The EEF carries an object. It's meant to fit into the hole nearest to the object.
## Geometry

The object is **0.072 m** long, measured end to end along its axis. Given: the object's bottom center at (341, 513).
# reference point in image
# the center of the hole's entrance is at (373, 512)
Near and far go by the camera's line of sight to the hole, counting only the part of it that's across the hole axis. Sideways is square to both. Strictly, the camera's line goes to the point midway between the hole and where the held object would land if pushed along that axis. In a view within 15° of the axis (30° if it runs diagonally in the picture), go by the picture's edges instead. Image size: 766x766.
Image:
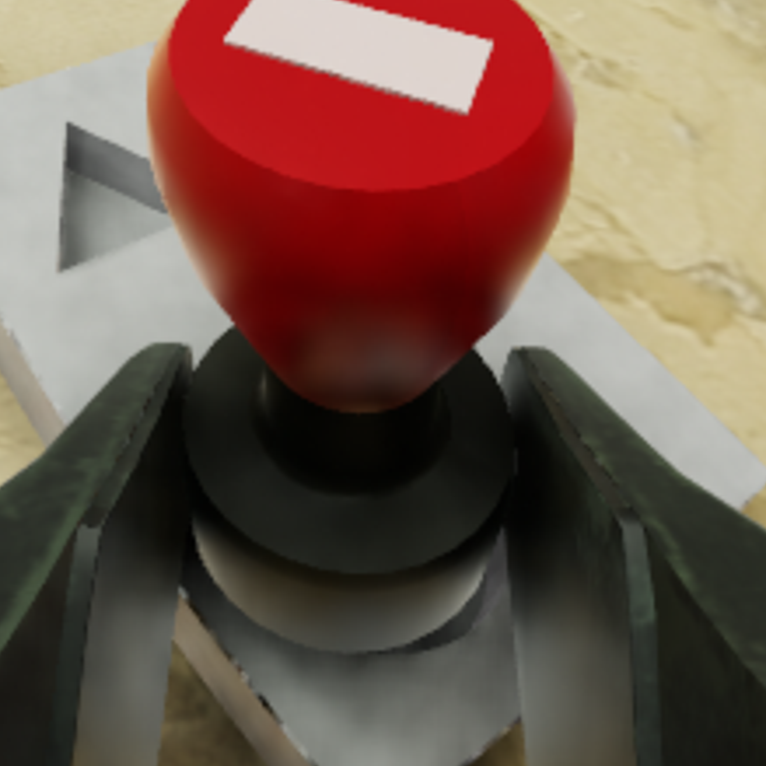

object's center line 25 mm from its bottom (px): (340, 407)
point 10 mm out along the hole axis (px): (391, 479)
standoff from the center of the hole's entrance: 5 mm
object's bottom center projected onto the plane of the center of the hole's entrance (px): (333, 528)
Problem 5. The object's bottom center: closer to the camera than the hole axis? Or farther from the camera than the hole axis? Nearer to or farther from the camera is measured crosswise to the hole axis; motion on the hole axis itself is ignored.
closer
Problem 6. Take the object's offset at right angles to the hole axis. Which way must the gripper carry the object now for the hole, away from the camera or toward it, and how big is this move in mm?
Away from the camera, 5 mm.
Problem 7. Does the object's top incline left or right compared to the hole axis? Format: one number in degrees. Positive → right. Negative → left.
-11
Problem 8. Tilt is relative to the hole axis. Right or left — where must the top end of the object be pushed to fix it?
It must be pushed to the right.
